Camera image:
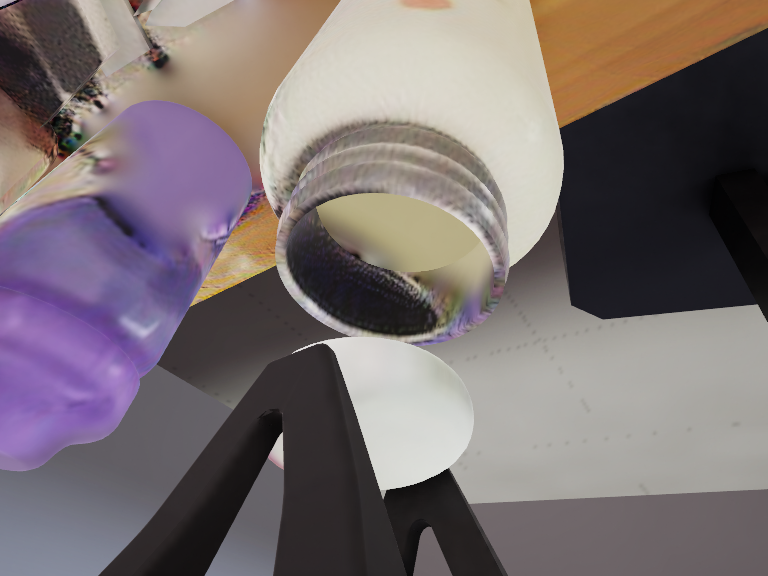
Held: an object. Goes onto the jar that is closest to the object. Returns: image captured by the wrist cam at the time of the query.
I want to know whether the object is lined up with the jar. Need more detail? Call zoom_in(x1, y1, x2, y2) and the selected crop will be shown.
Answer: zoom_in(220, 110, 610, 500)
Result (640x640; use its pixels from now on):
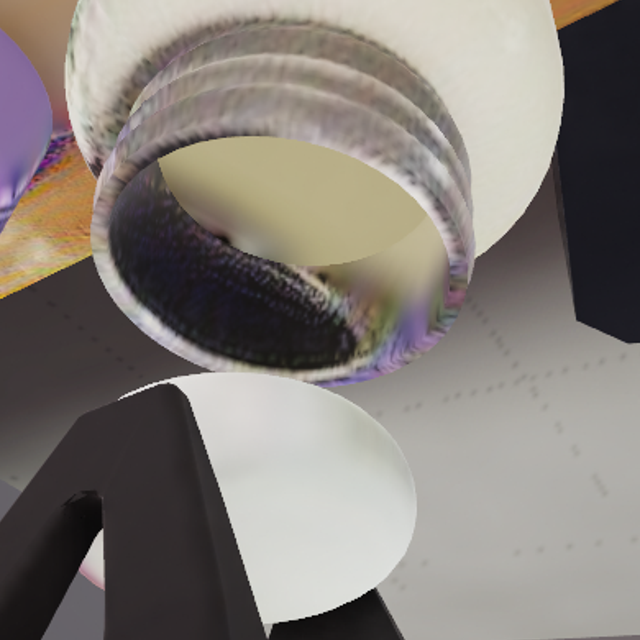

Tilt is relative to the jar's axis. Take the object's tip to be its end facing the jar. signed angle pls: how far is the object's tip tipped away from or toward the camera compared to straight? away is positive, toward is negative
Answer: +7°

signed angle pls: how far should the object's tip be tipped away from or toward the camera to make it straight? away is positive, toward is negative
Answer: -7°

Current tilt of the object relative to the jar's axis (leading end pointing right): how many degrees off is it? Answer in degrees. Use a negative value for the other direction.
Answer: -8

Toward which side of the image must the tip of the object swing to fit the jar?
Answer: Right

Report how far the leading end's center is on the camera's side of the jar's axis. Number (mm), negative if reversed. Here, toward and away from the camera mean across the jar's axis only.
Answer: -31.1

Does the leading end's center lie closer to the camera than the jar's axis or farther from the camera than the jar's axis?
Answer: farther
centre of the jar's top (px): (274, 279)
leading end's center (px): (237, 465)
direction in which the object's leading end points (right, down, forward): [0.00, -0.68, 0.73]
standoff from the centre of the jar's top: 10.1 mm
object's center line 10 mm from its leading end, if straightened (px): (224, 529)
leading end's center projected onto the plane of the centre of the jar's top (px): (248, 408)
